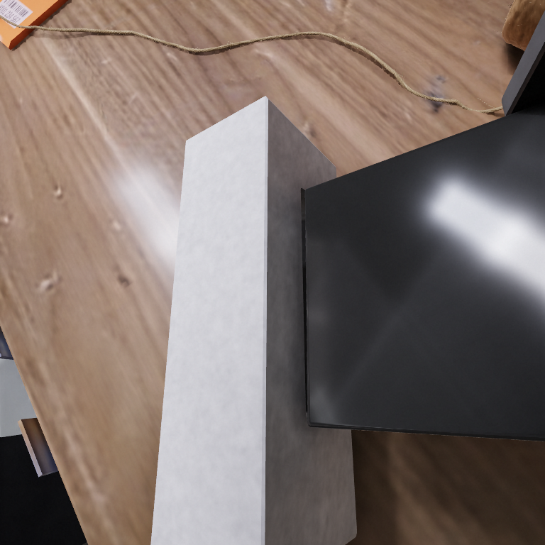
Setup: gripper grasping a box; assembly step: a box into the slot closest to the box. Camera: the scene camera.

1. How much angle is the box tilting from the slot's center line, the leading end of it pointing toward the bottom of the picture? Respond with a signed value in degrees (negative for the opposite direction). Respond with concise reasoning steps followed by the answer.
Leading end at (319, 302)
50 mm back along its center line: (518, 270)
If it were straight, that would be at (518, 272)
The difference has a component of 1.7 px toward the top of the picture
At about 4.59 px/mm, that's 1.7 / 4.59 = 0.4 mm
Its tail end leans asin(0.4 / 50) = 0° that way
Final answer: 0
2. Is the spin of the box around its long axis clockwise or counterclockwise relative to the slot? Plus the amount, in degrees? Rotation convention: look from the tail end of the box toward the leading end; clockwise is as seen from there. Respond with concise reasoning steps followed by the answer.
Across its leading end, its midline runs from (316, 202) to (321, 425)
Matched to the slot, that would run from (314, 200) to (324, 425)
So it's rolled about 2° clockwise
Final answer: 2° clockwise
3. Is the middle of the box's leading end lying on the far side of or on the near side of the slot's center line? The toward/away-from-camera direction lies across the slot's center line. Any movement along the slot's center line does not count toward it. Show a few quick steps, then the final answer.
Leading end at (319, 302), slot at (321, 298)
Gap along the axis ≈ 3.8 mm
Pushed straight in, it lands at (307, 304)
Its miss has a component of 14.2 px to the near side
Scale that way ≈ 1.55 px/mm
Offset = 14.2 / 1.55 = 9.2 mm
Final answer: near side
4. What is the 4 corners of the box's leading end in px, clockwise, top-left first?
(301, 189), (330, 214), (338, 424), (303, 426)
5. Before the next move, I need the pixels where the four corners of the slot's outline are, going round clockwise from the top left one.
(300, 186), (332, 211), (342, 414), (306, 418)
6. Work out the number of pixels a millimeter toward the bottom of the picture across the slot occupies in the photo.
3.1
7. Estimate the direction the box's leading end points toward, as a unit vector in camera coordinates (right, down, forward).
[-0.80, 0.18, 0.56]
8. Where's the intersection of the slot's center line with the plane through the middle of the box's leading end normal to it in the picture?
(332, 296)
